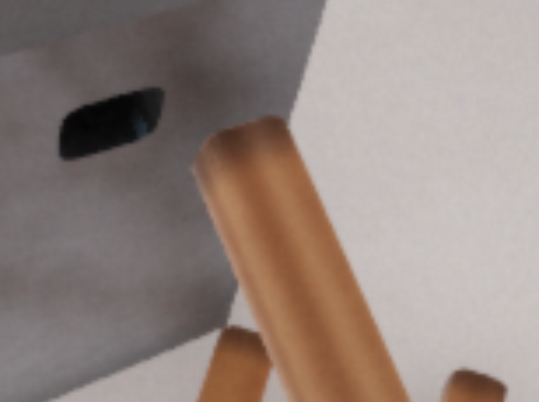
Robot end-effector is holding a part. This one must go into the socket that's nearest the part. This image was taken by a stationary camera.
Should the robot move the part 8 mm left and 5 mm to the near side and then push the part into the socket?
Not yet. Tilt the part's rear end 3 degrees right and 8 degrees to the near side, pivoting on its leading end. Then make that move, and push it straight in.

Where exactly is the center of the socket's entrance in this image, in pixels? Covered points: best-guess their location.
(111,124)

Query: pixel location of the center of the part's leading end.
(235,136)

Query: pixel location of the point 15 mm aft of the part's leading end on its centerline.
(307,303)

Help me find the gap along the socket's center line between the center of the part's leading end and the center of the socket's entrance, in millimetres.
3 mm

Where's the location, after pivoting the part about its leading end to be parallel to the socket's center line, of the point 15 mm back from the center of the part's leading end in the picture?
(313,294)

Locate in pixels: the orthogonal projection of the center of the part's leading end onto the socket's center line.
(127,160)

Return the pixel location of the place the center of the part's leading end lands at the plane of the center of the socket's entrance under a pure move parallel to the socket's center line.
(218,103)
